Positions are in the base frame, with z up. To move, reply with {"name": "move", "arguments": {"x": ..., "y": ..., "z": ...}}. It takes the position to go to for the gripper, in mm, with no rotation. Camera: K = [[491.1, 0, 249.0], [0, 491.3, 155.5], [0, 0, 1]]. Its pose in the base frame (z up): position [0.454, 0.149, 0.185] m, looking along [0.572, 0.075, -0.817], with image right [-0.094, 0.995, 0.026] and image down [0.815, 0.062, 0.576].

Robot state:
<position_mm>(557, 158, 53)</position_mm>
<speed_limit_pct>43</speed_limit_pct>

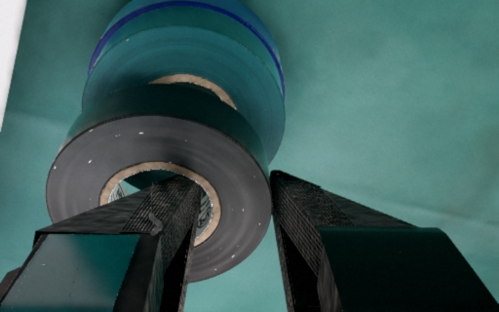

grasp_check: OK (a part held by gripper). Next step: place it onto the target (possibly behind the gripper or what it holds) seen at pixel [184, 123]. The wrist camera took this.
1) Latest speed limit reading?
43%
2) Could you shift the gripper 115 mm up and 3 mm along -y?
{"name": "move", "arguments": {"x": 557, "y": 155, "z": 168}}
